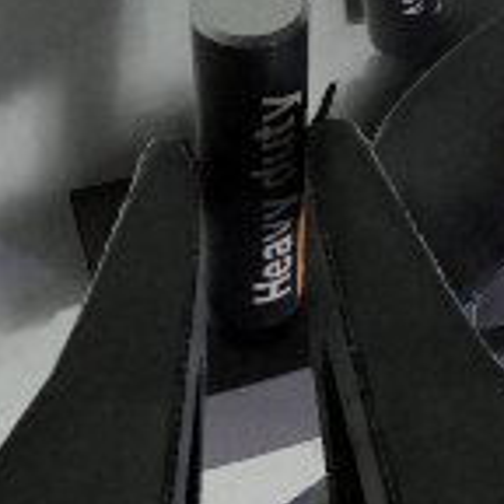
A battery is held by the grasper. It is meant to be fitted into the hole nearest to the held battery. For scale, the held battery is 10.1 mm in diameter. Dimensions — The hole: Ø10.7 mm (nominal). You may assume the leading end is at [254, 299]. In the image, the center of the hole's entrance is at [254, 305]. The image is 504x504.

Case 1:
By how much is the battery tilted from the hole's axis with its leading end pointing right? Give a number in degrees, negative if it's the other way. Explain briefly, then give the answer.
Leading end at [254, 299]
30 mm back along its center line: [251, 118]
If it were straight, that would be at [256, 172]
The difference has a component of 5.7 px left
At about 11.35 px/mm, that's 5.7 / 11.35 = 0.5 mm
Its tail end leans asin(0.5 / 30) = 1° that way, so its leading end points right
Final answer: +1

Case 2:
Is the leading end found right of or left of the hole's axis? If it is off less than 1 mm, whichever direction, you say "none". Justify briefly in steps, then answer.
Leading end at [254, 299], hole at [254, 305]
Gap along the axis ≈ 1.3 mm
Pushed straight in, it lands at [254, 303]
Its miss has a component of 0.1 px left
Scale that way ≈ 9.27 px/mm
Offset = 0.1 / 9.27 = 0.0 mm
Final answer: none

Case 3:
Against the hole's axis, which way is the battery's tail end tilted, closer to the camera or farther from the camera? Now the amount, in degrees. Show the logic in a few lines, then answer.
If it were straight, the battery would be seen about 22° from end-on
It's seen about 34° from end-on
Its tail end leans 34 - 22 = 12° farther from the camera, so its leading end points closer to the camera
Final answer: 12° farther

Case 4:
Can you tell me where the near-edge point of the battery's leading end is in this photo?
[253, 335]
